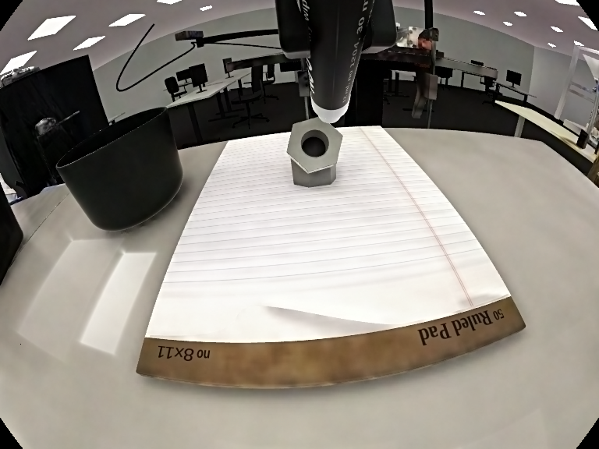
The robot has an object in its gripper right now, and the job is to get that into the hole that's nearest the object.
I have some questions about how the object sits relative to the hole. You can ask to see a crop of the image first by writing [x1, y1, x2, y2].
[240, 50, 390, 200]
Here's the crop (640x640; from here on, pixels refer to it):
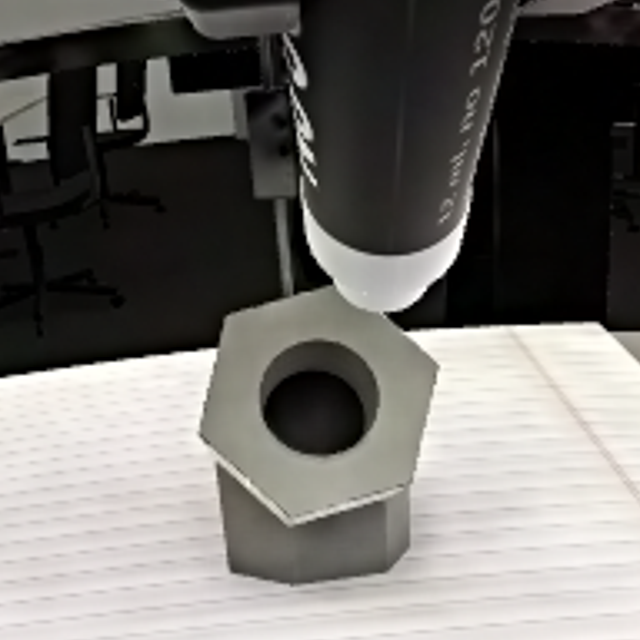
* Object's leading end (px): (381, 267)
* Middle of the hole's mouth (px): (319, 397)
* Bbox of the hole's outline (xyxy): [259, 339, 378, 455]
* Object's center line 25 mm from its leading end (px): (386, 176)
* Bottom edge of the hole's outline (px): (319, 456)
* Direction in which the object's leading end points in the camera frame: [0.09, -0.08, 0.99]
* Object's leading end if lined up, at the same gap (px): (329, 355)
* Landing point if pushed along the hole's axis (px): (360, 326)

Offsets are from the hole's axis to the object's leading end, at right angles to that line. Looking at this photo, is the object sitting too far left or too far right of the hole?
It's sitting too far right.

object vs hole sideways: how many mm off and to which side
6.3 mm, right

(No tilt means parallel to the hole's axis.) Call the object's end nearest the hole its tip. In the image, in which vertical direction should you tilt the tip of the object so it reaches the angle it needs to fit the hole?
Up

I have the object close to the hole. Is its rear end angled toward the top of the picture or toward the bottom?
Top

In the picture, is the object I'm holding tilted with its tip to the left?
No

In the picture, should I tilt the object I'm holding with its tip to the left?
Yes

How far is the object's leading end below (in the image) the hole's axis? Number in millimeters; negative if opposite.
-11.3

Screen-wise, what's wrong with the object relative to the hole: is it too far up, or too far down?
It's too far up on the screen.
